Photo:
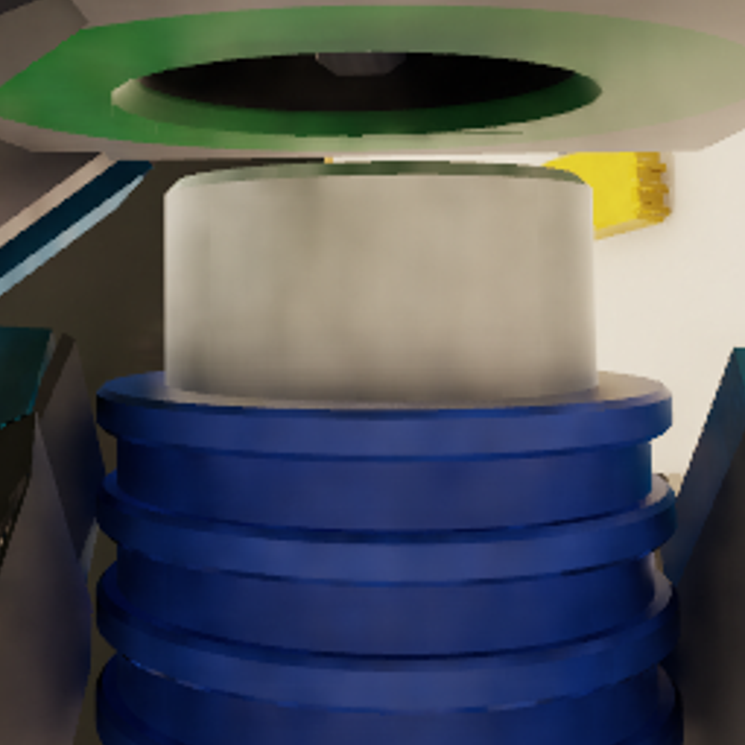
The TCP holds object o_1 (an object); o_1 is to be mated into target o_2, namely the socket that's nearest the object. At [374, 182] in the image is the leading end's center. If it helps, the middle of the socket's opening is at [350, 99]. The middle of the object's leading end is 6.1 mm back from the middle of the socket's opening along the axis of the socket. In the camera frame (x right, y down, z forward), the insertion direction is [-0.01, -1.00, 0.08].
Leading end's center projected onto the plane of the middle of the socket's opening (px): [373, 103]
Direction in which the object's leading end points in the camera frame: [-0.01, -1.00, 0.07]

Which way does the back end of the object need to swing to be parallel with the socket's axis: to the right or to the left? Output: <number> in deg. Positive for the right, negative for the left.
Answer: 0
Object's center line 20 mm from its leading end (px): [378, 447]
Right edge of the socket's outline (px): [584, 93]
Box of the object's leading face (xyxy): [166, 158, 592, 198]
